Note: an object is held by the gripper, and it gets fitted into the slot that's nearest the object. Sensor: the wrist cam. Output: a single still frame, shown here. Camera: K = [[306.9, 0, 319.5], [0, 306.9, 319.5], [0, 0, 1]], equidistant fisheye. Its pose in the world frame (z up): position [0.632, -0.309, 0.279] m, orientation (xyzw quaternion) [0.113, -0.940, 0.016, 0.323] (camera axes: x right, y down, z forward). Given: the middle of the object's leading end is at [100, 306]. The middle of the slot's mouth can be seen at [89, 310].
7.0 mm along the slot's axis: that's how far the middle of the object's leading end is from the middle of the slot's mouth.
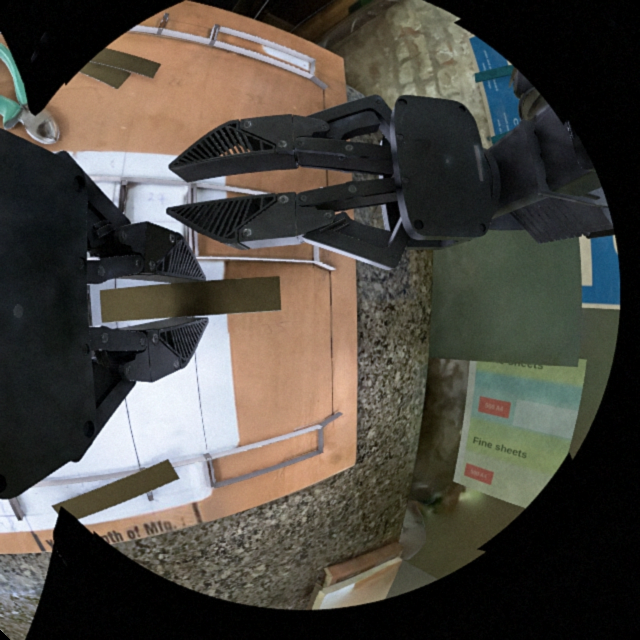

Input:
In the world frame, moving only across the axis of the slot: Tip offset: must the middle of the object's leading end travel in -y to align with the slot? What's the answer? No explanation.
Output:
No
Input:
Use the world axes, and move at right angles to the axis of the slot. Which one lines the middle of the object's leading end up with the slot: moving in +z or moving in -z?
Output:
+z
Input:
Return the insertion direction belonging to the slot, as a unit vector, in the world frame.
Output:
[0.87, 0.29, -0.40]
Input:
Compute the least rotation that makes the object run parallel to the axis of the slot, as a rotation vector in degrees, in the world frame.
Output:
[0, -1, 0]
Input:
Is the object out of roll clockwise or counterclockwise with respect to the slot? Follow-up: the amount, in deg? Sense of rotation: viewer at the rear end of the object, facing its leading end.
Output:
Clockwise, 0.3°
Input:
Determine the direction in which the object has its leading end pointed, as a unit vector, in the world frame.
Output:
[0.86, 0.28, -0.43]
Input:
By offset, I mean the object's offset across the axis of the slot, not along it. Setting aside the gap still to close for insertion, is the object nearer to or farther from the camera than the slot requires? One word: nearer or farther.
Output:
farther
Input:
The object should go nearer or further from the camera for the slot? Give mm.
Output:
Nearer, 6.0 mm.
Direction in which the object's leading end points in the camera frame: [-0.98, 0.07, -0.21]
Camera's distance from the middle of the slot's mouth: 23.7 cm
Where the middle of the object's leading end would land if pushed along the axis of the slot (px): [92, 307]
